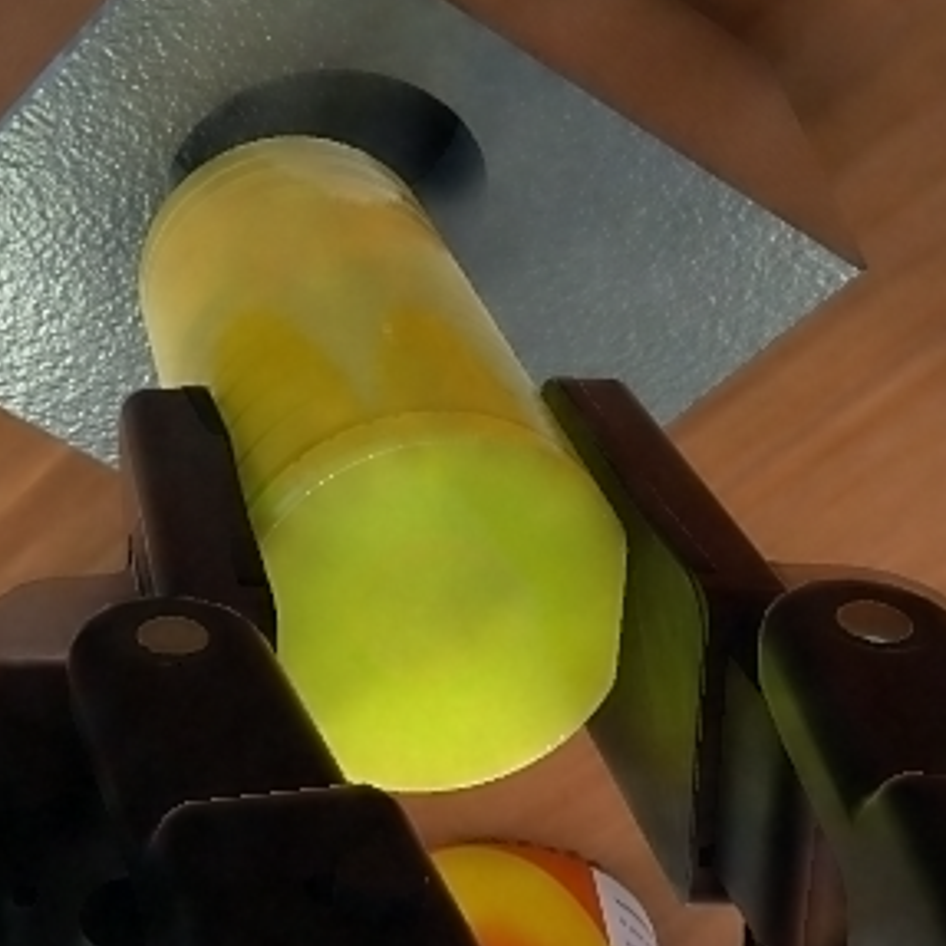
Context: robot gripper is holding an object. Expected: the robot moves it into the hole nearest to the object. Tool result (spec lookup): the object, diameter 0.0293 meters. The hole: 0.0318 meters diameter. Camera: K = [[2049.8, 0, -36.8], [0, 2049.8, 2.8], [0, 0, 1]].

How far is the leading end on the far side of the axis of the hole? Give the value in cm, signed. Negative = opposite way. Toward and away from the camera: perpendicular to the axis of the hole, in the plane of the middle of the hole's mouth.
+0.4
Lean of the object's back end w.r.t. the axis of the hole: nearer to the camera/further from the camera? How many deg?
Nearer, 16°
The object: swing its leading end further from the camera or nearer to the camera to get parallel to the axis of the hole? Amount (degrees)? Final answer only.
Nearer, 16°
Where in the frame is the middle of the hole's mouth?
(325, 199)
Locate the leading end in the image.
(286, 273)
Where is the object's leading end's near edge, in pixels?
(261, 136)
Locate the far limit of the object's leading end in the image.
(309, 404)
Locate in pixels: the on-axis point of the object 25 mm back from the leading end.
(336, 391)
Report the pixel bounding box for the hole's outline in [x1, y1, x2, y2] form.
[165, 69, 488, 319]
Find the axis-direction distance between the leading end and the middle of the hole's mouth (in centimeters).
0.5 cm
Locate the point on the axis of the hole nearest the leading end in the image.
(330, 234)
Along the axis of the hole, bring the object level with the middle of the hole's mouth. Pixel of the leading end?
(281, 238)
